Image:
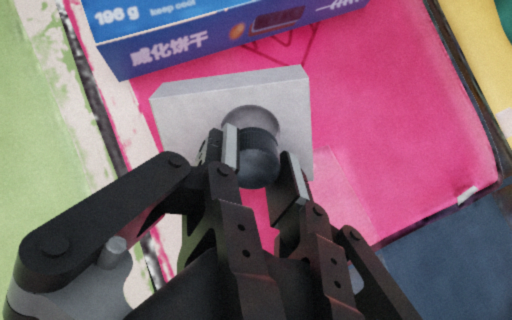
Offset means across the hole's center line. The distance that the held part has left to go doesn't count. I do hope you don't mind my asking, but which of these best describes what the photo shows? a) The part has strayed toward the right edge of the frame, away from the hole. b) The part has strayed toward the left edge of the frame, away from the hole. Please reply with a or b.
a
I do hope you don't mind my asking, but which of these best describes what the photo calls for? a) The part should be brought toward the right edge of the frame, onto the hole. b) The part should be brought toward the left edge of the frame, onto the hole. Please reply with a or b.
b
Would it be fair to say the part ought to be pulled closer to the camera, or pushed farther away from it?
pulled
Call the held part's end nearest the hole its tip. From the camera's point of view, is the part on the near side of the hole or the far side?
The far side.
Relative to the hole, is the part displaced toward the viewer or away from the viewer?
Away from the viewer
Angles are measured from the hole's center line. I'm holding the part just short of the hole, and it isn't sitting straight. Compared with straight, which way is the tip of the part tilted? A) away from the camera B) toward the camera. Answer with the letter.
B
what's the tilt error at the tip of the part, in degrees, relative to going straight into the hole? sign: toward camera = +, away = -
+10°
